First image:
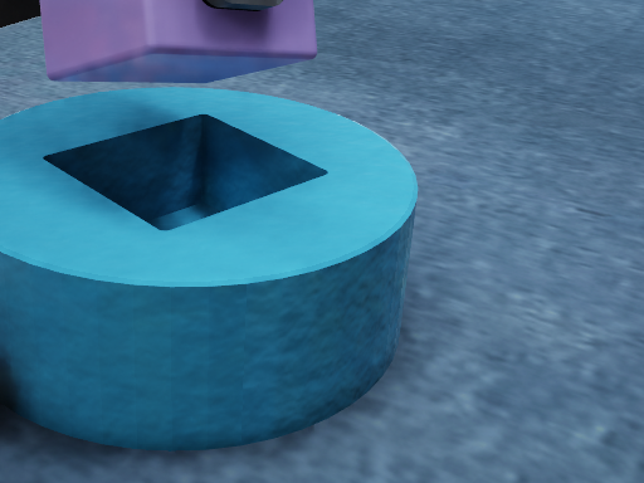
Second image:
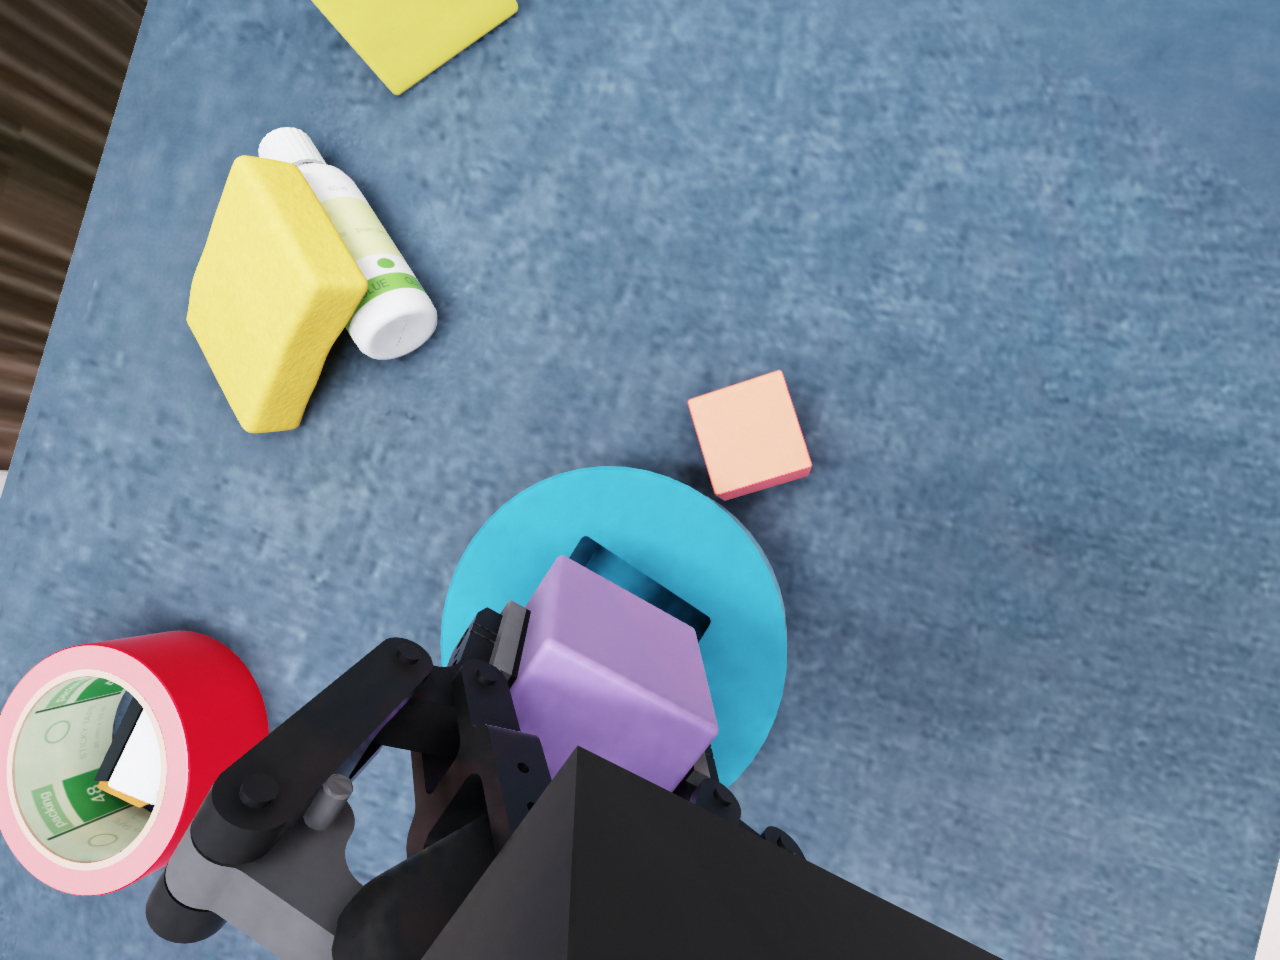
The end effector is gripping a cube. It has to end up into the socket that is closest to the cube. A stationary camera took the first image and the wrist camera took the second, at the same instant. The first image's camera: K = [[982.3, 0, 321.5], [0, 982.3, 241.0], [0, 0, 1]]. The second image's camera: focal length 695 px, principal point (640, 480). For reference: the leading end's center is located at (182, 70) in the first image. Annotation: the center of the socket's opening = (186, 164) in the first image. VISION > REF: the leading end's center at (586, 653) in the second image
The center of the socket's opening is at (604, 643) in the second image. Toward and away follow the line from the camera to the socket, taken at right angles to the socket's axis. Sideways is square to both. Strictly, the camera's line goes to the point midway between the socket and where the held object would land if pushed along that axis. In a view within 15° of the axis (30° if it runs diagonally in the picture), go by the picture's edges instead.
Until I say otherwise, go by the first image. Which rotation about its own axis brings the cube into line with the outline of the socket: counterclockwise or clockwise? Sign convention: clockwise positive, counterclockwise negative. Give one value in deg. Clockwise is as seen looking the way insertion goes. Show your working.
Across its leading end, its midline runs from (93, 68) to (260, 72)
Matched to the socket, that would run from (95, 67) to (257, 72)
So it's rolled about 2° clockwise
=> -2
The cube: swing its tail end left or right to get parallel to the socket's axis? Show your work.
Leading end at (182, 70)
10 mm back along its center line: (179, 31)
If it were straight, that would be at (182, 32)
The difference has a component of 3.5 px left
At about 3.92 px/mm, that's 3.5 / 3.92 = 0.9 mm
Its tail end leans asin(0.9 / 10) = 5° that way, so its leading end points right
=> right
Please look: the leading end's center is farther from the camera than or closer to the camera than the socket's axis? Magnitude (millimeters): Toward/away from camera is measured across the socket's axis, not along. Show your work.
The first image: leading end at (182, 70), socket at (186, 164)
The second image: leading end at (586, 653), socket at (604, 643)
Let g be the gap along the axis, d the offset away from the first image's camera, and s the offset to the right in the first image
s ≈ -1.2 mm
In the first image it looks 24.5 mm out along the axis: 0.91 g + 0.41 d = 24.5
In the second image it looks -0.2 mm across the axis (down is positive): 0.98 d - 0.19 s = -0.2
Solving: g = 27.1 mm, d = -0.4 mm
=> closer, 0.4 mm
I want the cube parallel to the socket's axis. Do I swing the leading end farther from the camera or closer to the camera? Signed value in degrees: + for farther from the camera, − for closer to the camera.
26
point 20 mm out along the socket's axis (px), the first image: (187, 95)
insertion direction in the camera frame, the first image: [-0.07, 0.88, 0.47]
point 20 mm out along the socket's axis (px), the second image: (589, 652)
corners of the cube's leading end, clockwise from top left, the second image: (560, 551), (696, 627), (609, 746), (476, 679)
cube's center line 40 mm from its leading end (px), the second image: (581, 736)
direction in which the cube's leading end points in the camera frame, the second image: [-0.05, -0.30, 0.95]
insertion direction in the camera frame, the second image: [0.20, 0.08, 0.98]
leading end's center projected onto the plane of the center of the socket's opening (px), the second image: (607, 641)
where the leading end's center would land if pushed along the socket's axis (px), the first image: (182, 165)
